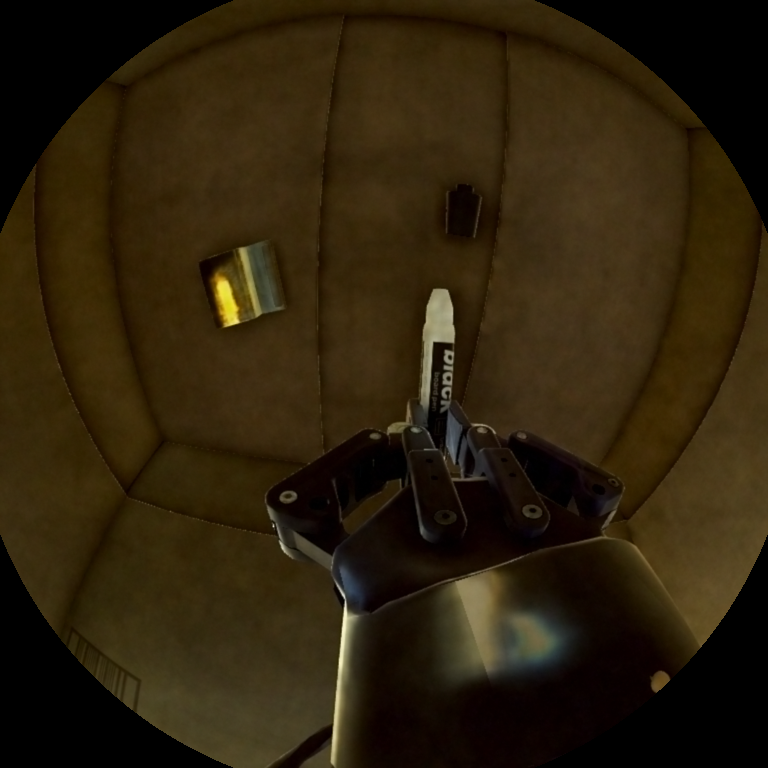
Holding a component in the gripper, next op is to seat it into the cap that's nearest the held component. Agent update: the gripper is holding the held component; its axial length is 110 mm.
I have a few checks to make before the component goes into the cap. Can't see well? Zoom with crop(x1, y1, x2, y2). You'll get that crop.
crop(360, 190, 570, 400)
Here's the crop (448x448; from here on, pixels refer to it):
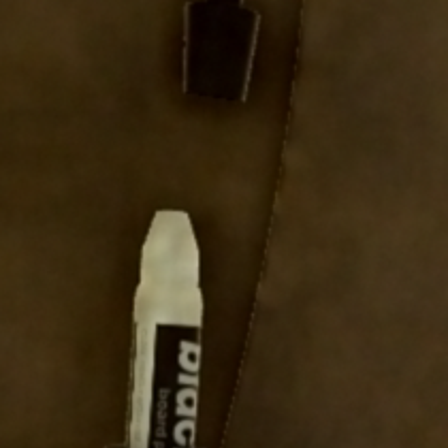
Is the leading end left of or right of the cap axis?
left
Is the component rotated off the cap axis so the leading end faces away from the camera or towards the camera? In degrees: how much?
away, 21°
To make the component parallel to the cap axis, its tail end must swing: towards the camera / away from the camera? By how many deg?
away, 21°
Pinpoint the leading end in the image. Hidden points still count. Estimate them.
(171, 213)
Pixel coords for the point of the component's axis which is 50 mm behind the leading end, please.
(162, 407)
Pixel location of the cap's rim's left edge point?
(184, 91)
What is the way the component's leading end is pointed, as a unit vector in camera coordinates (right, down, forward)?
[0.04, -0.99, -0.15]
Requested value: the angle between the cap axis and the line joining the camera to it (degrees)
88°
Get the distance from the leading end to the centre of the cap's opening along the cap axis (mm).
31.8 mm
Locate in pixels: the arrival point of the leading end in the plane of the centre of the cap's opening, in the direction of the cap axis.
(185, 91)
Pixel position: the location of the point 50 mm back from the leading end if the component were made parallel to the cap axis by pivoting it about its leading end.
(147, 386)
